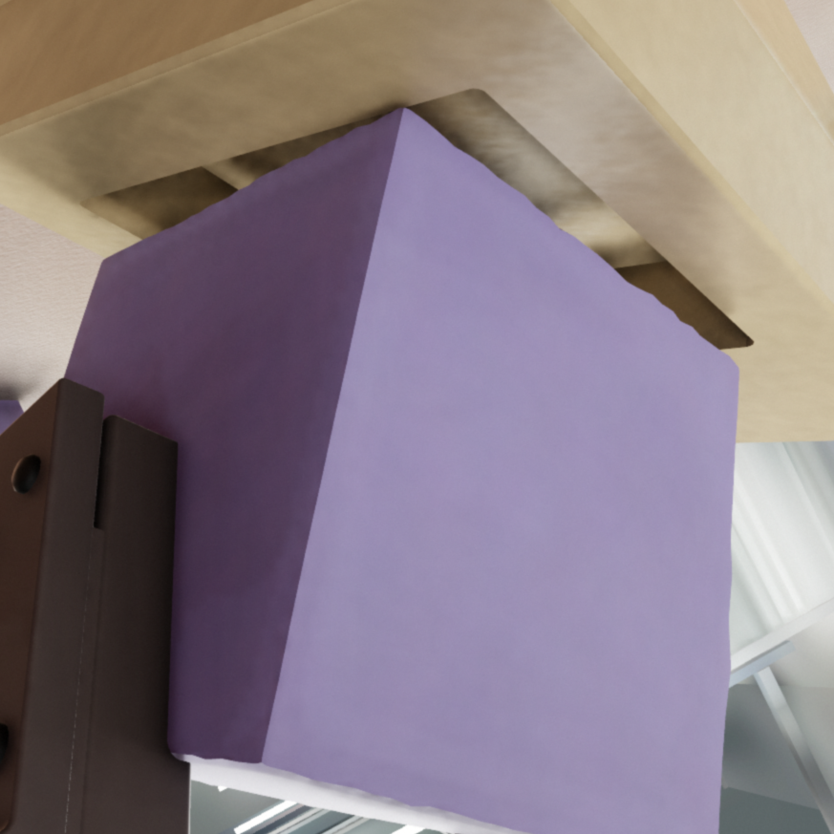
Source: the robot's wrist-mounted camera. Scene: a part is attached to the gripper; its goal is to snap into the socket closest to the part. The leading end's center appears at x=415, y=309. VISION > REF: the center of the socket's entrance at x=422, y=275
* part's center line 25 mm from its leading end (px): x=377, y=495
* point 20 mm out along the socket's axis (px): x=395, y=424
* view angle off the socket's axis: 67 degrees
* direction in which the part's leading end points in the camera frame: [0.19, -0.90, 0.38]
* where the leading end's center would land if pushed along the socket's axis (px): x=421, y=274
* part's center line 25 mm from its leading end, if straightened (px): x=380, y=501
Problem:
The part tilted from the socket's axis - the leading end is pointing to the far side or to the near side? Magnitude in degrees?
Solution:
6 degrees to the far side
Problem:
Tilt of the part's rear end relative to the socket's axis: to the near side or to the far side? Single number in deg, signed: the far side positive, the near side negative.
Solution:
-6
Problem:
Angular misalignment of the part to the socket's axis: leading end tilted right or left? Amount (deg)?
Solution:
1 degree right
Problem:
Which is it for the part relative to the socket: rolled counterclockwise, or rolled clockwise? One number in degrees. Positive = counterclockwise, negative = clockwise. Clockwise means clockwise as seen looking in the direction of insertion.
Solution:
8
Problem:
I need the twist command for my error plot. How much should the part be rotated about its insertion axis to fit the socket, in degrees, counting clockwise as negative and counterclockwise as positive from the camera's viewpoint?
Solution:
-8°
